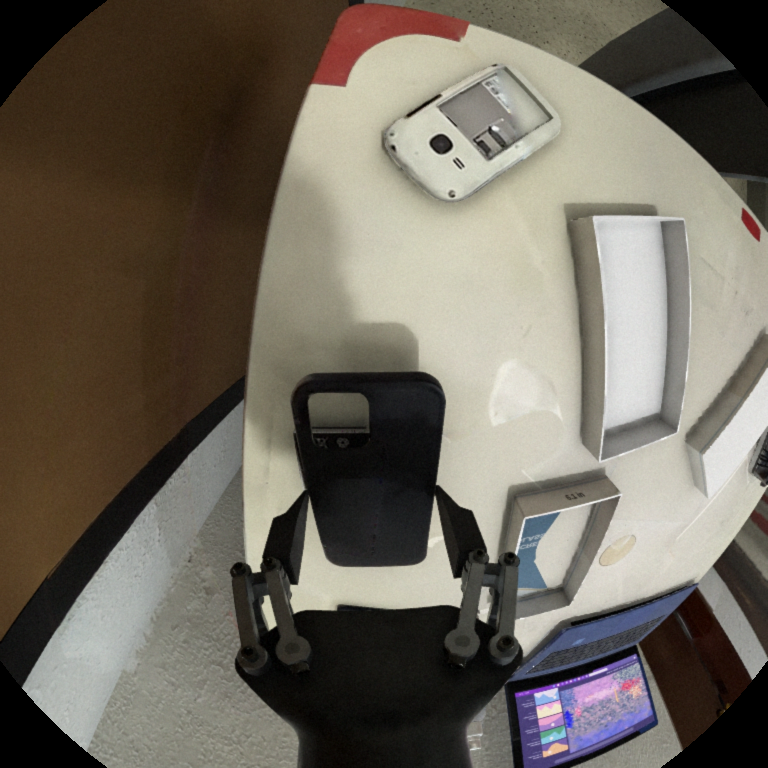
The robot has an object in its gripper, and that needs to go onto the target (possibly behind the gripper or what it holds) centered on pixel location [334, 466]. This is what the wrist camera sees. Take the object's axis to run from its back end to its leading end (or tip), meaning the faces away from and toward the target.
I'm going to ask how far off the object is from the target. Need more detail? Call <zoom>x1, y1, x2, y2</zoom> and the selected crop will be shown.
<zoom>170, 290, 540, 660</zoom>
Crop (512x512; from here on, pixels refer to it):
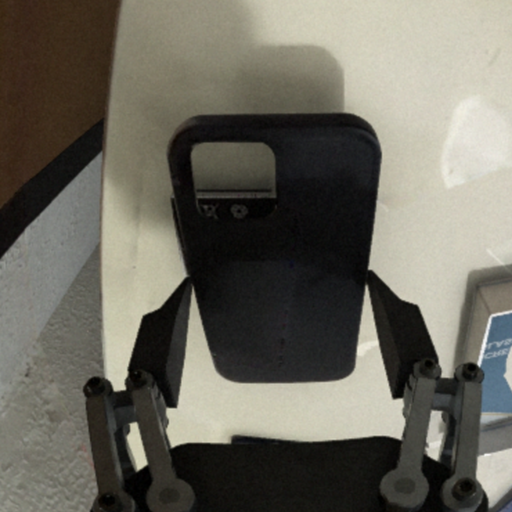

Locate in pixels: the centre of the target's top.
(227, 243)

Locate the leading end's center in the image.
(279, 273)

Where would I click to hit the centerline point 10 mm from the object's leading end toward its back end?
(280, 290)

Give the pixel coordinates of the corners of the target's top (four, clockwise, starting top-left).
(167, 195), (278, 195), (282, 286), (183, 283)

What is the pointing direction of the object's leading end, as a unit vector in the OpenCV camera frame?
[-0.04, -0.48, 0.88]

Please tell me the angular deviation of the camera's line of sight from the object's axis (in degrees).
47

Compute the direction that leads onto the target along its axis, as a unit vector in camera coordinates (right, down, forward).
[0.02, -0.35, 0.94]

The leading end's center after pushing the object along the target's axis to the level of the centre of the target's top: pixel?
(282, 243)

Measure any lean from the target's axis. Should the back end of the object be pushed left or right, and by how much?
Left, 5°

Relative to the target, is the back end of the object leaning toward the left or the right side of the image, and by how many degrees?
Toward the right side, 5 degrees

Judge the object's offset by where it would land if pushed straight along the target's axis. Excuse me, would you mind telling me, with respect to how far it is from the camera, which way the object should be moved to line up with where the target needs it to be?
Farther from the camera

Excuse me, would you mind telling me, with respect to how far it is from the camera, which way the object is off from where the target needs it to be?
Too near the camera

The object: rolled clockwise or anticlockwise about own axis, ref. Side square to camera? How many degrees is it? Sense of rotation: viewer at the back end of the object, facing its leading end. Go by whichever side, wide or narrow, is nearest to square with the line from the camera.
2° anticlockwise

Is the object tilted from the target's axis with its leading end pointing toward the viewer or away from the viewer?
toward
